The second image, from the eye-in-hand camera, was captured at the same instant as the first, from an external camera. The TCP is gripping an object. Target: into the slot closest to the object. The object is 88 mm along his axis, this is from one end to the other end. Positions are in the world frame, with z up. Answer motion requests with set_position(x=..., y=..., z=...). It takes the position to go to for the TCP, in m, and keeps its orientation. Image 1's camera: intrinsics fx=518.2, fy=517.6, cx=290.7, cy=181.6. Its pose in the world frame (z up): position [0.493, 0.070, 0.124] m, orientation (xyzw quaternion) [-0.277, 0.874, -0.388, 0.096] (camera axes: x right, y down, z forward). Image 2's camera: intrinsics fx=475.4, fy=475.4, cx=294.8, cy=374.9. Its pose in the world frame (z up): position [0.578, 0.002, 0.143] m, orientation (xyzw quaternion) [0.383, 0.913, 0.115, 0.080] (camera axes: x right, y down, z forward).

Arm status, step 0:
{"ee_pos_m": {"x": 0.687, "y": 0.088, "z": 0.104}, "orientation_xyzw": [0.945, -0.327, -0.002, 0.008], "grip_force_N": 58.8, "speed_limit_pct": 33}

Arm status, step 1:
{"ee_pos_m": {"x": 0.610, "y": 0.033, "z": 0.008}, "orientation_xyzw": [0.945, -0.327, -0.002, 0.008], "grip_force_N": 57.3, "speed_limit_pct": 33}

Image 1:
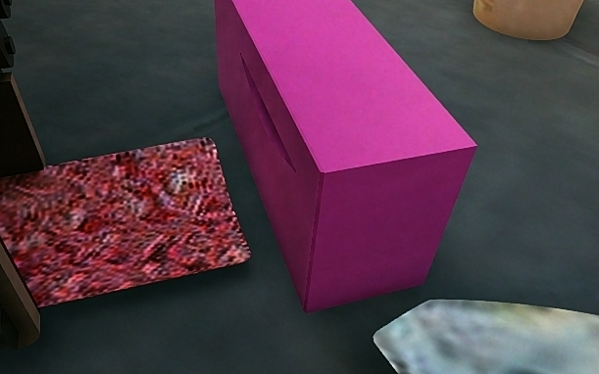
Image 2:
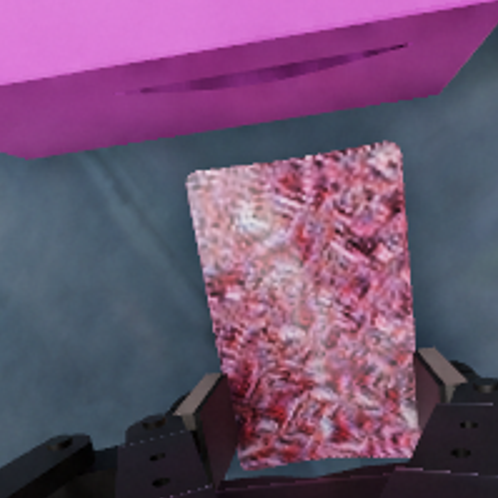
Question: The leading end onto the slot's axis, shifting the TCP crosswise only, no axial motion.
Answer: set_position(x=0.612, y=0.031, z=0.036)

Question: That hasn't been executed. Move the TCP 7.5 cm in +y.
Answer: set_position(x=0.610, y=0.108, z=0.008)

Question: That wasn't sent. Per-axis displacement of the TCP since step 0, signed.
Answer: {"x": -0.077, "y": -0.055, "z": -0.096}
